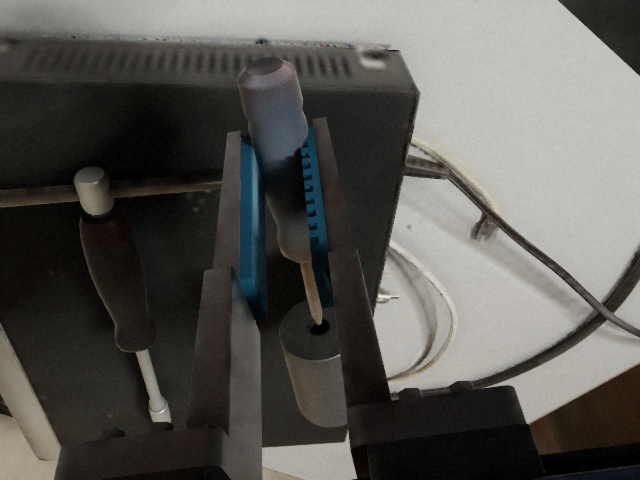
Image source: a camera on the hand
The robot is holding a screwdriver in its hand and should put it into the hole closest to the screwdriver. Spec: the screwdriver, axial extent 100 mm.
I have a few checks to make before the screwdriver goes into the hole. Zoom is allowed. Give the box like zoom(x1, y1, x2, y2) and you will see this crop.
zoom(260, 280, 370, 390)
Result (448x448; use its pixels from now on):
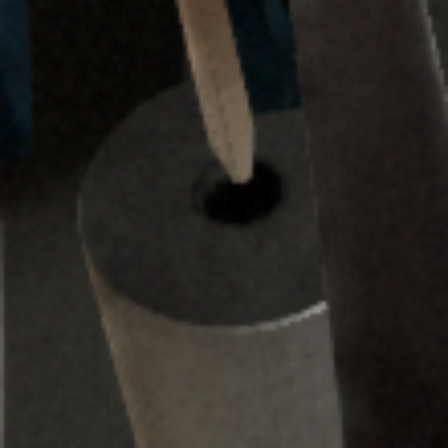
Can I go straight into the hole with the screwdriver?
Not yet. Move the screwdriver 2.3 mm to the far side. Then guide it straight in.
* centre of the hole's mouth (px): (239, 191)
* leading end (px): (241, 177)
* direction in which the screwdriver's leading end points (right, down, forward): [0.13, 0.71, 0.69]
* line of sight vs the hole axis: 39 deg
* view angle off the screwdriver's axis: 38 deg
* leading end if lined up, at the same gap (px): (233, 158)
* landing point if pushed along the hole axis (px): (247, 210)
